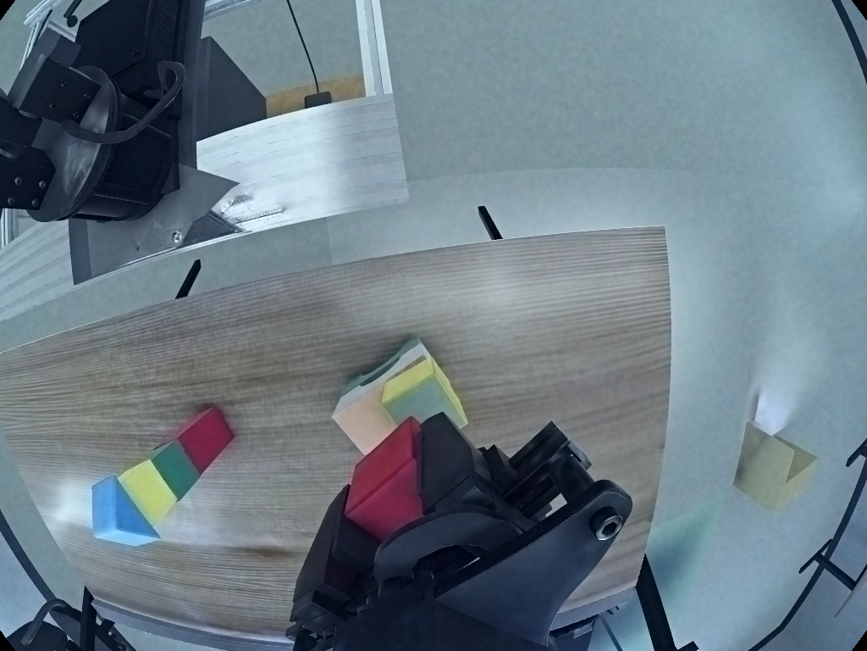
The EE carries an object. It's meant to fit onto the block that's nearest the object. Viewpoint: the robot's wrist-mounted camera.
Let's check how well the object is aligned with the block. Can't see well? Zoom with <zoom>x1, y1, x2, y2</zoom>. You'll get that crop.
<zoom>280, 340, 490, 550</zoom>
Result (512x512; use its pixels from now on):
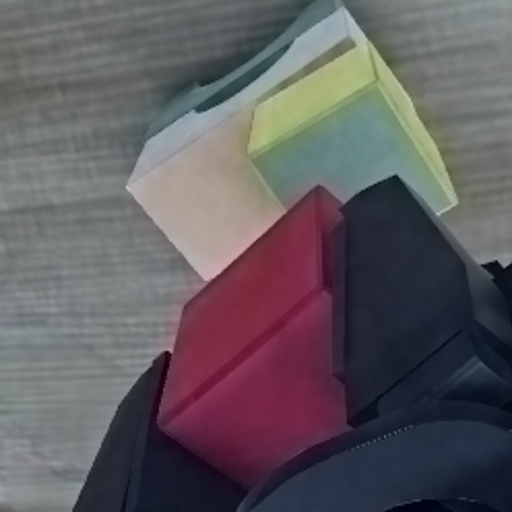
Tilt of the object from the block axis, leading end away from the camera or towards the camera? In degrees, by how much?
0°
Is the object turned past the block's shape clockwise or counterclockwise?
counterclockwise
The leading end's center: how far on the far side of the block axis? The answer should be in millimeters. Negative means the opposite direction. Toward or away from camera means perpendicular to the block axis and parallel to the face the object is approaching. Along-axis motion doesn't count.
5.1
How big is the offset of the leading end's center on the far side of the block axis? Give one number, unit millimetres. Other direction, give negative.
5.1
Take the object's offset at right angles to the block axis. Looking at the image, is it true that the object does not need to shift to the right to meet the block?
No
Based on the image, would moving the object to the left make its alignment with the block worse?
Yes
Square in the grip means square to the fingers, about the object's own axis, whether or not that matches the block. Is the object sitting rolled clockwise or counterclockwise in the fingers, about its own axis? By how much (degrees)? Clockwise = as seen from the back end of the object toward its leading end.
0°
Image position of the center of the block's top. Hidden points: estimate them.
(353, 183)
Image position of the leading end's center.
(316, 302)
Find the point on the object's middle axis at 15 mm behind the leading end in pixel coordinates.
(318, 358)
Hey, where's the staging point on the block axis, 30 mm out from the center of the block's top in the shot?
(363, 260)
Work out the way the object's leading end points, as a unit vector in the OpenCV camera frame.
[-0.07, -0.17, 0.98]
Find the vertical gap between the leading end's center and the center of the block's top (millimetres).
33.1
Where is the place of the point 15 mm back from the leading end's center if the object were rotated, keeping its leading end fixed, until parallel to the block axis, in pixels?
(318, 357)
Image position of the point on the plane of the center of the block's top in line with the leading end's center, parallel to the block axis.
(313, 211)
